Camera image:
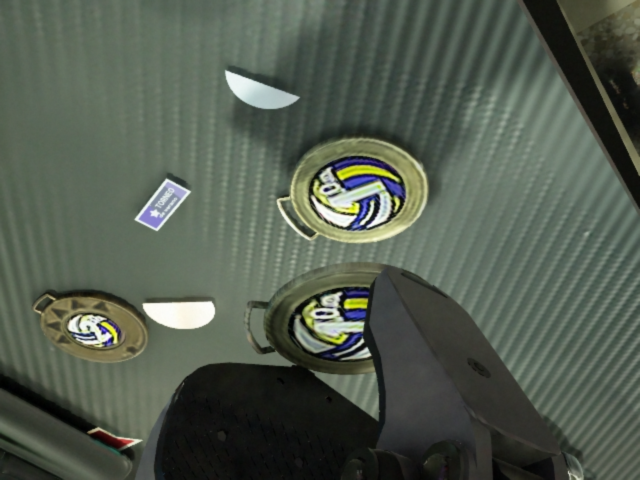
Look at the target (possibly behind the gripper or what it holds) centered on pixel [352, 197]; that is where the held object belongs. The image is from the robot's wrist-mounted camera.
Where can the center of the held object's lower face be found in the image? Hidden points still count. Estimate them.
(343, 320)
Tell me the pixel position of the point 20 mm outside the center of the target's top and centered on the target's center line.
(352, 246)
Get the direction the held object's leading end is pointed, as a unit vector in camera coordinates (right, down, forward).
[-0.03, -0.73, 0.68]
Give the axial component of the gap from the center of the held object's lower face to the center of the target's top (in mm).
53.4 mm
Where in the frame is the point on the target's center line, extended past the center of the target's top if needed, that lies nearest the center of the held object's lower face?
(352, 348)
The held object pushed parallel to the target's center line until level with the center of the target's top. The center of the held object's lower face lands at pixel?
(345, 169)
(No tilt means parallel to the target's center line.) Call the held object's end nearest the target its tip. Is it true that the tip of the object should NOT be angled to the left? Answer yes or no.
yes
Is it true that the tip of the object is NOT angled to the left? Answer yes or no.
no
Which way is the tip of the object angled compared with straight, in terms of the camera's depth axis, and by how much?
Toward the camera, 3°
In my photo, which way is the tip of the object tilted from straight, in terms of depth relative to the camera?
Toward the camera
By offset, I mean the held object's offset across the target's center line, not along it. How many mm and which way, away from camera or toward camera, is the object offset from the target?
10.2 mm toward the camera.
